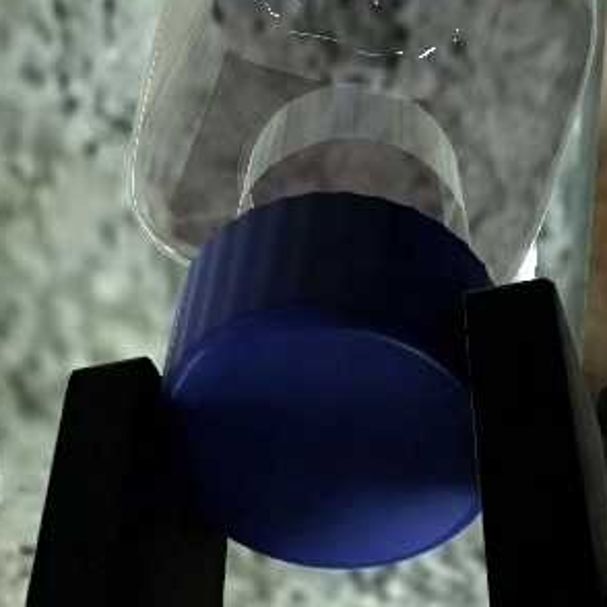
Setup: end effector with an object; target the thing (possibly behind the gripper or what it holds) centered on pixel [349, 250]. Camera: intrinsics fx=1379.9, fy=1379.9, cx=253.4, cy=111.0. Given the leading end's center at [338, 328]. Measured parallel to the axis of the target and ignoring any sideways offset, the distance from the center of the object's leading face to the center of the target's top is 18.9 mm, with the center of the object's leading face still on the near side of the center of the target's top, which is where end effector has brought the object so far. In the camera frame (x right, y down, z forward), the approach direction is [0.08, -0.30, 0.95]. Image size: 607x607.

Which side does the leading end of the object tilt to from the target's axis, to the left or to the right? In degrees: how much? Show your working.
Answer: Leading end at [338, 328]
10 mm back along its center line: [332, 399]
If it were straight, that would be at [336, 380]
The difference has a component of 2.8 px to the left
At about 11.37 px/mm, that's 2.8 / 11.37 = 0.2 mm
Its rear end leans asin(0.2 / 10) = 1° that way, so its leading end points to the right
Answer: 1° right
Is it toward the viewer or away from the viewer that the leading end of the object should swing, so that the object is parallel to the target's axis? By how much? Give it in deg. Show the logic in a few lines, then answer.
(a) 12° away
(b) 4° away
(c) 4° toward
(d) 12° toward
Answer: If it were straight, the object would be seen about 27° from end-on
It's seen about 39° from end-on
Its rear end leans 39 - 27 = 12° away from the viewer, so its leading end points toward the viewer
Answer: a
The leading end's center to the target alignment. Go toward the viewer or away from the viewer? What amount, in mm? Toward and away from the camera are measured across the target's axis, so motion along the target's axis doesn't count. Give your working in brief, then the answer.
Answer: Leading end at [338, 328], target at [349, 250]
Gap along the axis ≈ 18.9 mm
Pushed straight on, it lands at [342, 249]
Its miss has a component of 1.0 px toward the viewer
Scale that way ≈ 8.56 px/mm
Offset = 1.0 / 8.56 = 0.1 mm
Answer: 0.1 mm away
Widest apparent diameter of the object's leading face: 328 px
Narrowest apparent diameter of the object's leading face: 257 px
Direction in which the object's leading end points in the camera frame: [0.10, -0.49, 0.86]
